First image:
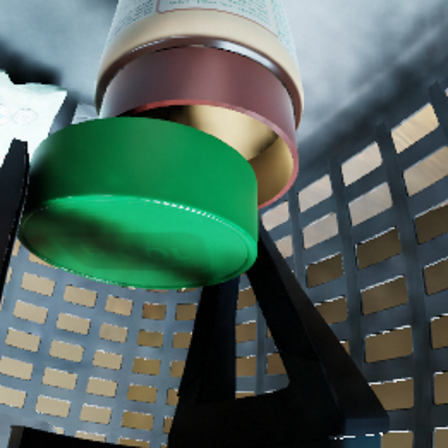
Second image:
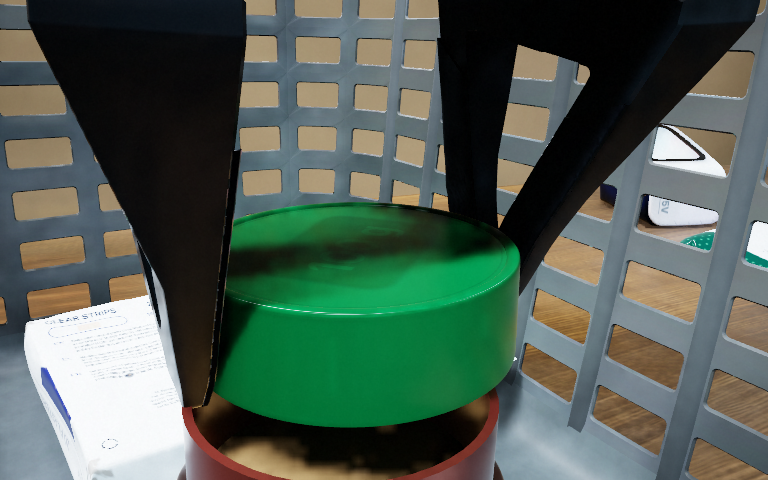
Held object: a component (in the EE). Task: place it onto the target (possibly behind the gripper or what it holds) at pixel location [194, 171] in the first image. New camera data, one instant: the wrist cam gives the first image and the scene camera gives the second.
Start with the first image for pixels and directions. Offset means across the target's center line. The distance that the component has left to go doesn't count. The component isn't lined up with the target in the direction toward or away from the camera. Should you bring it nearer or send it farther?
Nearer
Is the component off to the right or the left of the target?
It's off to the left.
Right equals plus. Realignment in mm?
14.3 mm
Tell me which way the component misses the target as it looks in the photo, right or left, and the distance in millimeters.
Left, 14.3 millimeters
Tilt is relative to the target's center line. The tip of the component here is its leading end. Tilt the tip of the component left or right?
Right
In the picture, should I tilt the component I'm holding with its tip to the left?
No
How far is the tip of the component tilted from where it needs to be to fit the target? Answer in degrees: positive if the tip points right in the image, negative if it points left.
-1.9°
